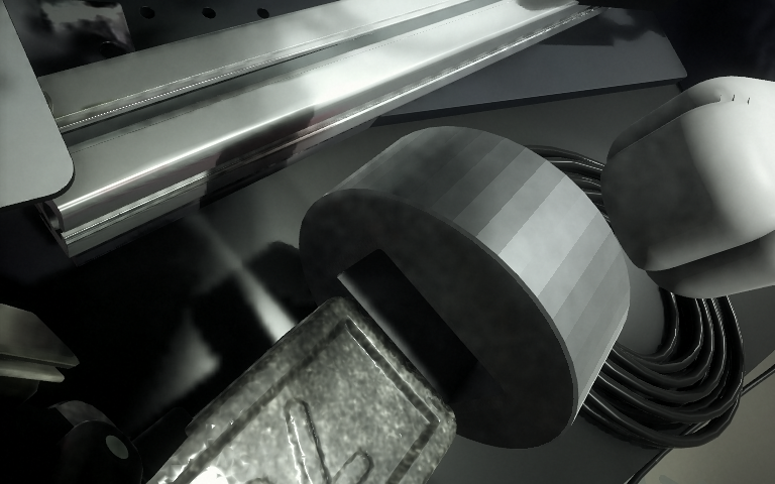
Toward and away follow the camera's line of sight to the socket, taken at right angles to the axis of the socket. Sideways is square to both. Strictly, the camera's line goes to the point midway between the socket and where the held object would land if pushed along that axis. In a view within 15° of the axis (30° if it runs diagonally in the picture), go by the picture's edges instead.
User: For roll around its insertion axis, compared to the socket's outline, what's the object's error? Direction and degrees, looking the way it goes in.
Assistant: Counterclockwise 3°
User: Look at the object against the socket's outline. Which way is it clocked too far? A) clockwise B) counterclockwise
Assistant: B
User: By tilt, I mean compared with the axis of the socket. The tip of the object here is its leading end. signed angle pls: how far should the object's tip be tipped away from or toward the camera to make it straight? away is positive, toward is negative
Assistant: -7°
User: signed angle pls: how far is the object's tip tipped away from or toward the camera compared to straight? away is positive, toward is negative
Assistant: +7°
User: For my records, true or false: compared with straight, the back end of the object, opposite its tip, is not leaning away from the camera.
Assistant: True
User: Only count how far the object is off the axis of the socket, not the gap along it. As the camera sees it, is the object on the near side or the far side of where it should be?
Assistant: the far side
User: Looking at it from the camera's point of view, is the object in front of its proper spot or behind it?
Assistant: behind
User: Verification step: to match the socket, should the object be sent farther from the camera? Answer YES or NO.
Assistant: NO
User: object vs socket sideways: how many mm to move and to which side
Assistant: 1.3 mm, right
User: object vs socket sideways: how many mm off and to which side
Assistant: 1.3 mm, left
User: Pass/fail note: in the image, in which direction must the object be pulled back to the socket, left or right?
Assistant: Right
